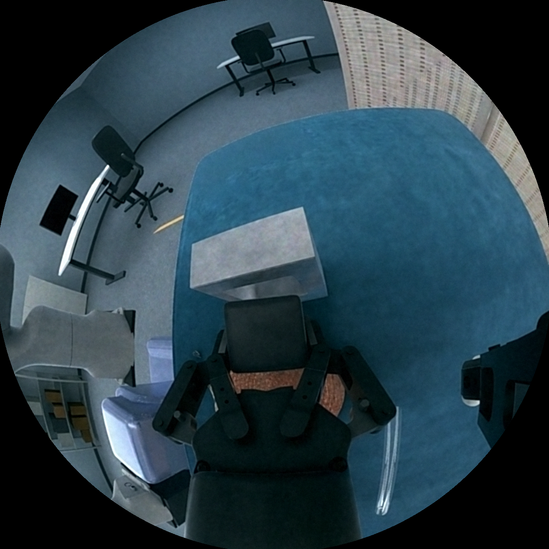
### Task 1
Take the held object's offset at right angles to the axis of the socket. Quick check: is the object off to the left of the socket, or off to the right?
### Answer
It's off to the left.
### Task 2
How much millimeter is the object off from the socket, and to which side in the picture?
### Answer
5.4 mm to the left
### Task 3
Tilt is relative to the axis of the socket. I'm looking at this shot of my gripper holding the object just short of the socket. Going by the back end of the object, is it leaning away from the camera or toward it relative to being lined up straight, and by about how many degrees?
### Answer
Away from the camera, 6°
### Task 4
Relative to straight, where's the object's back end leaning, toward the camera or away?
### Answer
It's leaning away from the camera.
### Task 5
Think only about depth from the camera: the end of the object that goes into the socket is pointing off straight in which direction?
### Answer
Toward the camera
